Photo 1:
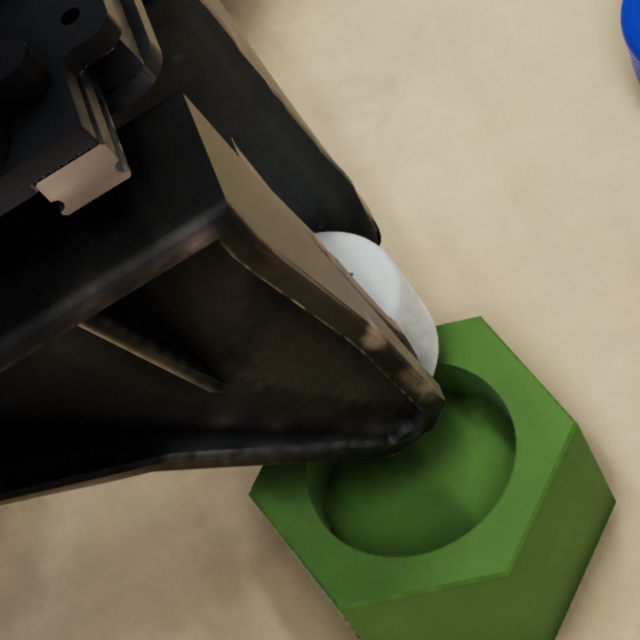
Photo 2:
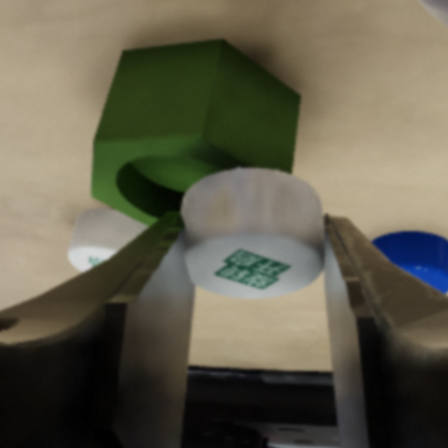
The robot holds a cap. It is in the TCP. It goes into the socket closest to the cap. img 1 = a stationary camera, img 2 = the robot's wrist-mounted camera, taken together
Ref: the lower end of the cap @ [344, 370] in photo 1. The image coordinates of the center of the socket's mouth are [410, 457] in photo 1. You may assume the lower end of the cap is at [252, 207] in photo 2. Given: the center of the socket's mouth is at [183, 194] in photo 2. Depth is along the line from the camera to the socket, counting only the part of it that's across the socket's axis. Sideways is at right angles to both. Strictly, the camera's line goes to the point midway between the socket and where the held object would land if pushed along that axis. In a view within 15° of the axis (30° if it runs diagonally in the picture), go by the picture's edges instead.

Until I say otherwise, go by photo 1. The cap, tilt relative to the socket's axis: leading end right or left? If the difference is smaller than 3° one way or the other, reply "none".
none
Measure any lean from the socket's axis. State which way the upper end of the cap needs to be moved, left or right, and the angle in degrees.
Right, 2 degrees
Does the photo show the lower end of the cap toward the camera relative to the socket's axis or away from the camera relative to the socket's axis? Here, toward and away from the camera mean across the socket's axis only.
Away
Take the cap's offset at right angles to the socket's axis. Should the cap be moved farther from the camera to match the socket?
No
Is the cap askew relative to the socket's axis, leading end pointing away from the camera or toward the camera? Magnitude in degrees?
Toward, 8°
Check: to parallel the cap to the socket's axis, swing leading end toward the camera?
No
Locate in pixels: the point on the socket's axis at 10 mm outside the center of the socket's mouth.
[390, 425]
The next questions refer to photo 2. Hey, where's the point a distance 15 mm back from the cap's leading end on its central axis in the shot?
[252, 269]
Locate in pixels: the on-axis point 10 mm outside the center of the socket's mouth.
[175, 233]
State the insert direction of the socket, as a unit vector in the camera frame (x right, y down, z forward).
[0.10, -0.80, 0.59]
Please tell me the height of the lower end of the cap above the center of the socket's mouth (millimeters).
3.6 mm
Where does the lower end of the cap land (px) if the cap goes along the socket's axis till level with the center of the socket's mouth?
[254, 193]
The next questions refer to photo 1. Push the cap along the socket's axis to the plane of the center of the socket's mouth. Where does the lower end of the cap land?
[351, 382]
